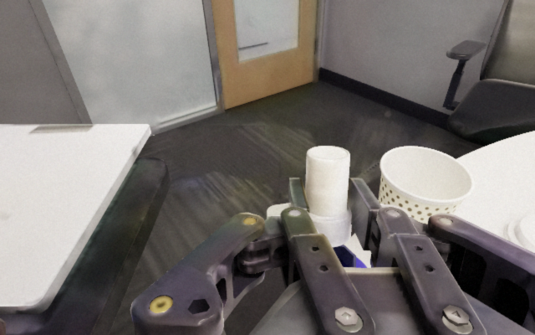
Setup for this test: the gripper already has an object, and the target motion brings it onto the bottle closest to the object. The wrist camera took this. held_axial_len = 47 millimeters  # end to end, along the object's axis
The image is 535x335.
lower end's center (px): (324, 232)

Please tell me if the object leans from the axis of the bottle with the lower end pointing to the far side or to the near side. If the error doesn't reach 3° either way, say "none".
near side

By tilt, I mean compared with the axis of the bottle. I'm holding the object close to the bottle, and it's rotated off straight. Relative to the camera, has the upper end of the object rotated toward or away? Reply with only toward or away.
away

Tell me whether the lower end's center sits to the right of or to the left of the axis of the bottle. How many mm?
left, 8.7 mm

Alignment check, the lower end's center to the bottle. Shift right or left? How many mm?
right, 8.7 mm
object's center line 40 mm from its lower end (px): (327, 165)
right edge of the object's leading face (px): (350, 235)

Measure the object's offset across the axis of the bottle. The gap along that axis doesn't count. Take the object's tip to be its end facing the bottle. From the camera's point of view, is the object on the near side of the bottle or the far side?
The far side.
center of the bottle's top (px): (336, 258)

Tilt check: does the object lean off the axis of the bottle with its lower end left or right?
right
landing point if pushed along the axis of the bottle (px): (321, 250)
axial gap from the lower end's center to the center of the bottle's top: 15.9 mm
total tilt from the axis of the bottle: 14°
